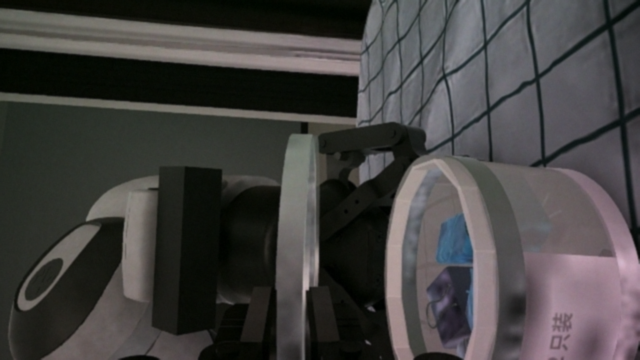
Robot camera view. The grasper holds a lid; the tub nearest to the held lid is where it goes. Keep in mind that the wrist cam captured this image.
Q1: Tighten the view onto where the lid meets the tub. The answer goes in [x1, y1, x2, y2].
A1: [210, 30, 540, 360]
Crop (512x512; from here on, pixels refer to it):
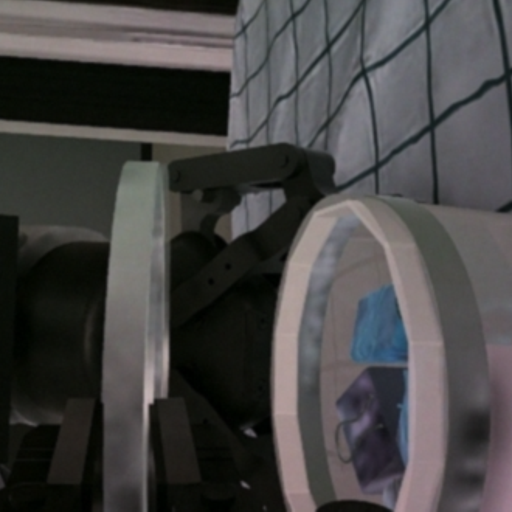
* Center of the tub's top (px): (328, 381)
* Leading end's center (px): (162, 375)
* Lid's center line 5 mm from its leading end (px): (142, 375)
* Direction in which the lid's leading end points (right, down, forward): [1.00, 0.02, -0.03]
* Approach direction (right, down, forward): [0.98, 0.05, 0.17]
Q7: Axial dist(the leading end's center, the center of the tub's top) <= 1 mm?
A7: No
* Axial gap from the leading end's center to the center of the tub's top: 44.6 mm
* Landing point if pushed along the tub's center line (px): (339, 379)
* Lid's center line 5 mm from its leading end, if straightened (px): (142, 375)
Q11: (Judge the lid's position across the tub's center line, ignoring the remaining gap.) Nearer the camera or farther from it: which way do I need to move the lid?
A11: Farther from it.
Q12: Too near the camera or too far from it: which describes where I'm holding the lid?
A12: Too near the camera.
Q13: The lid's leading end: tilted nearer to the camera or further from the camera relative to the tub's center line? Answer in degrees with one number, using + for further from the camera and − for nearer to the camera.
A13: -11.6
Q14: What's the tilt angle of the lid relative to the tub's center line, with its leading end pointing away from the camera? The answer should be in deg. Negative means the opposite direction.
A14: -11.6
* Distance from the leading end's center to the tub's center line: 7.3 mm
